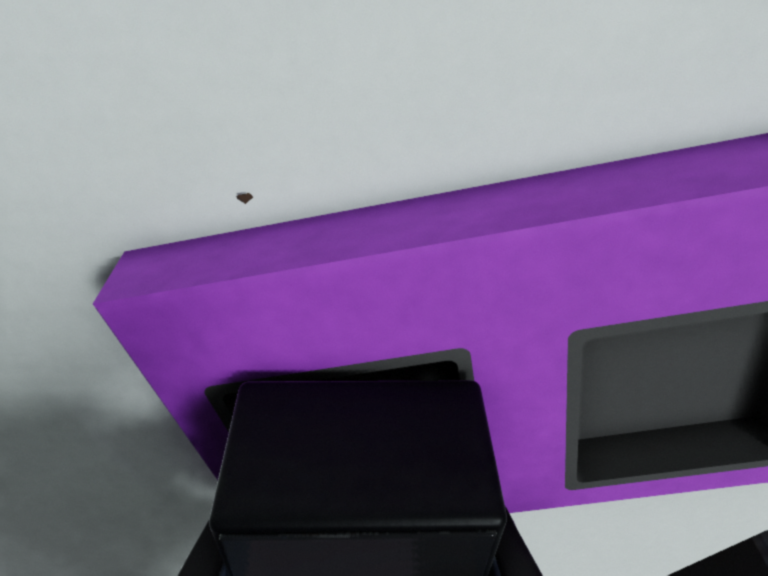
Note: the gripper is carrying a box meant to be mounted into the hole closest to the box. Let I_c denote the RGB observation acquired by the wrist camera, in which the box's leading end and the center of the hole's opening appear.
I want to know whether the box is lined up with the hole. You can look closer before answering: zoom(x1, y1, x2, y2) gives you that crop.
zoom(170, 126, 620, 576)
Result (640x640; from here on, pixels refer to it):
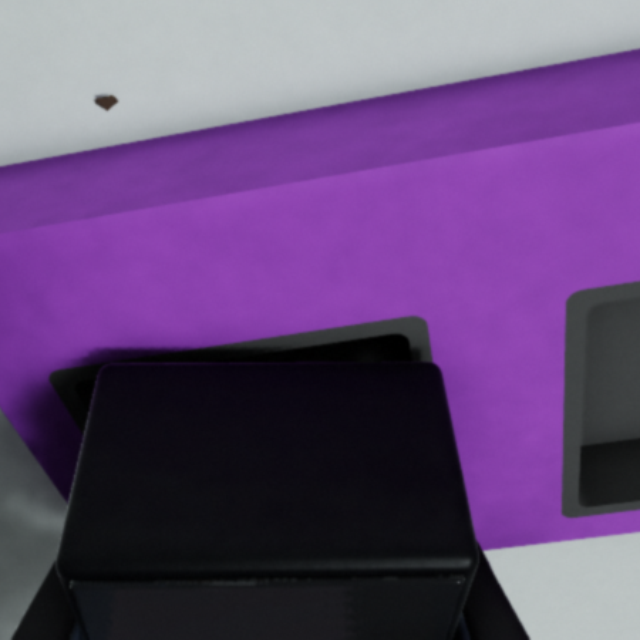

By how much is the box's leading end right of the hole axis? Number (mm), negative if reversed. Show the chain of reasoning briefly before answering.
Leading end at [272, 458], hole at [274, 461]
Gap along the axis ≈ 2.3 mm
Pushed straight in, it lands at [272, 446]
Its miss has a component of 2.2 px left
Scale that way ≈ 6.09 px/mm
Offset = 2.2 / 6.09 = 0.4 mm
So: -0.4

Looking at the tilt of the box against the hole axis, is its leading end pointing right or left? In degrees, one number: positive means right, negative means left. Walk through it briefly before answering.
Leading end at [272, 458]
20 mm back along its center line: [271, 582]
If it were straight, that would be at [270, 581]
The difference has a component of 0.7 px right
At about 7.12 px/mm, that's 0.7 / 7.12 = 0.1 mm
Its back end leans asin(0.1 / 20) = 0° that way
So: 0

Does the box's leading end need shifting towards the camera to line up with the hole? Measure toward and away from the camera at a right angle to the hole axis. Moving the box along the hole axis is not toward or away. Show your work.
Leading end at [272, 458], hole at [274, 461]
Gap along the axis ≈ 2.3 mm
Pushed straight in, it lands at [272, 446]
Its miss has a component of 14.9 px towards the camera
Scale that way ≈ 3.63 px/mm
Offset = 14.9 / 3.63 = 4.1 mm
So: no

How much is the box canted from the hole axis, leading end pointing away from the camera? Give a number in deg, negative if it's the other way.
-1

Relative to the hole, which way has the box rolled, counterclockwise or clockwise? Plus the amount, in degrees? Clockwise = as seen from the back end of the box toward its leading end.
12° clockwise

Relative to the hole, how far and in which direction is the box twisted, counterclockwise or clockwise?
It's twisted 12° clockwise.
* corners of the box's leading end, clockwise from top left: [98, 357], [441, 356], [404, 535], [140, 539]
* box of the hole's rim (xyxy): [70, 331, 439, 558]
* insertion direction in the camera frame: [-0.02, -0.63, 0.78]
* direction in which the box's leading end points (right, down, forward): [-0.02, -0.65, 0.76]
